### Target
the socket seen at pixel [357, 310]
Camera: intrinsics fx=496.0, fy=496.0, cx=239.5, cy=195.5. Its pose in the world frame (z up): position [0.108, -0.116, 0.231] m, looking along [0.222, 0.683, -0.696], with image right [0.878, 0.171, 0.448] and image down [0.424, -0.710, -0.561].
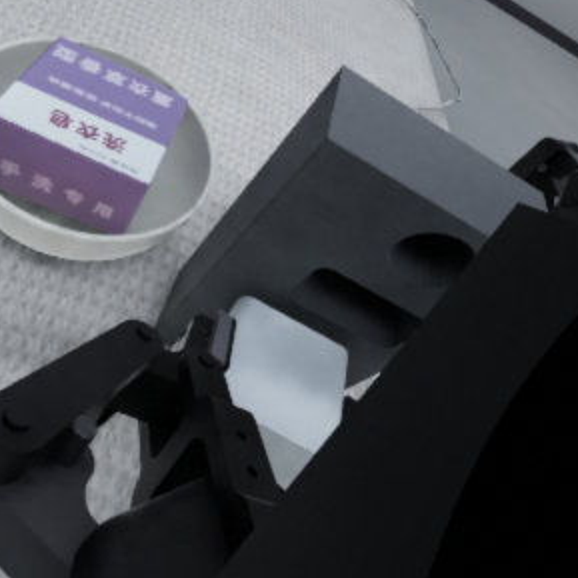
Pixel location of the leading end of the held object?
(283, 341)
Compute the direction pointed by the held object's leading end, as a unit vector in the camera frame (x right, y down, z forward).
[0.27, -0.46, 0.85]
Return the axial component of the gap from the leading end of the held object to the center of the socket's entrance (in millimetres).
9.4 mm
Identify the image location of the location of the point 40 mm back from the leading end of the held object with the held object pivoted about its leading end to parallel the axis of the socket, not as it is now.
(261, 441)
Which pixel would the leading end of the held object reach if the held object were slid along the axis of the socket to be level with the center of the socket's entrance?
(287, 321)
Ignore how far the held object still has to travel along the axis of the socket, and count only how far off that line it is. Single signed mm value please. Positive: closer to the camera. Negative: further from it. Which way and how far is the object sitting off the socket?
-17.1
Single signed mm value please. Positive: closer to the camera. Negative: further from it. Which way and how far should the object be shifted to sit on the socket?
17.1
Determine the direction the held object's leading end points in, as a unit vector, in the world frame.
[0.23, 0.95, -0.21]
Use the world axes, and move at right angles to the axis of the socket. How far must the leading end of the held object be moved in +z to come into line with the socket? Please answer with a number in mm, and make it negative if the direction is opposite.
27.6
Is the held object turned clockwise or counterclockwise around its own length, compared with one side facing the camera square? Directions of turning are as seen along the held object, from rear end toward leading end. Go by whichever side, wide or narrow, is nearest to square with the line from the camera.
clockwise
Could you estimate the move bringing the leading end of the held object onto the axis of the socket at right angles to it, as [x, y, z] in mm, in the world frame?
[14.7, -1.4, 27.6]
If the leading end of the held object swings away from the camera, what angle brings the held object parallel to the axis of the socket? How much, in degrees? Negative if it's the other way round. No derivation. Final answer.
-15
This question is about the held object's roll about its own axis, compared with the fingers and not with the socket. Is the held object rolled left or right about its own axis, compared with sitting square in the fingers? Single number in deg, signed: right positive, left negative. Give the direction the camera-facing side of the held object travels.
-7
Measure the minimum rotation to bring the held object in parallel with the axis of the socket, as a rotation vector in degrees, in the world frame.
[12, -1, 8]
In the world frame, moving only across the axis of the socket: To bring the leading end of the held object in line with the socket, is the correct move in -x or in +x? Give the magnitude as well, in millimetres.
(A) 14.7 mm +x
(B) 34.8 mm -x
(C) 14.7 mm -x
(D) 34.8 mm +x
A
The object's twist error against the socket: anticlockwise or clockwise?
The twist error is anticlockwise.
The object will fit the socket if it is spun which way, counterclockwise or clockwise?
clockwise
